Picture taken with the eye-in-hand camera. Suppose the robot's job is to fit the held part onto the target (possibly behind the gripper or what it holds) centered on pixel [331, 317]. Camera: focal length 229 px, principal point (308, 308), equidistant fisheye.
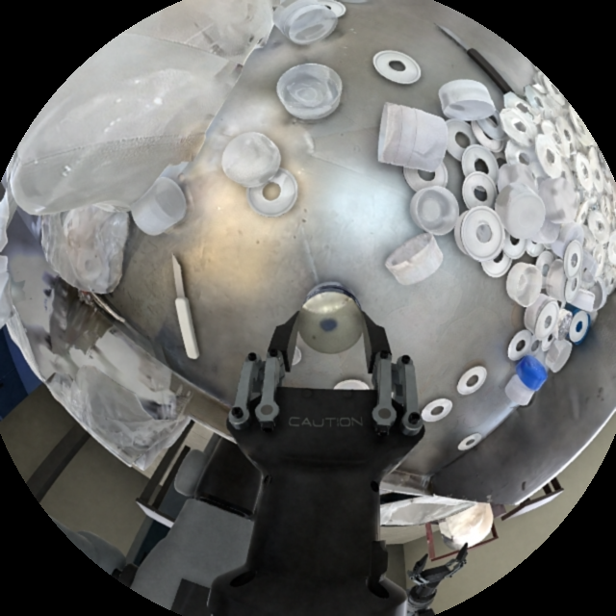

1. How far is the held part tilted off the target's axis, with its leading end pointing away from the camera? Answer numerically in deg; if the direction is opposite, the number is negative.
4
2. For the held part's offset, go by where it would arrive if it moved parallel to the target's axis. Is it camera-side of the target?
Yes.
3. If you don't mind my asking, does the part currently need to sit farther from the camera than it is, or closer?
farther
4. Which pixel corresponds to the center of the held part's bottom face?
(330, 323)
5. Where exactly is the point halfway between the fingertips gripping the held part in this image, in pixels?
(330, 312)
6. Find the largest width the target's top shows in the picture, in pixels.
62 px
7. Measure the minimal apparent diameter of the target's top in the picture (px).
57 px
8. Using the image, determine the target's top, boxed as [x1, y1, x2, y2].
[300, 287, 362, 344]
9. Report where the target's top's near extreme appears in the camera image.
(331, 286)
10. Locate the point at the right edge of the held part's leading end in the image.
(363, 324)
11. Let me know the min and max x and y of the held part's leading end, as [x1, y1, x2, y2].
[297, 291, 363, 352]
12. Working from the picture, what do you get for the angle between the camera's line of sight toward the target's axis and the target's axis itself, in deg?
24 degrees
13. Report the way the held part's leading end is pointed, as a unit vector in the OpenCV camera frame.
[0.11, -0.31, 0.95]
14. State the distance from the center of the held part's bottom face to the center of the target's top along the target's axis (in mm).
28 mm
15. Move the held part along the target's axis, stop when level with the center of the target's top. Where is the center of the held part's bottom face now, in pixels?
(330, 311)
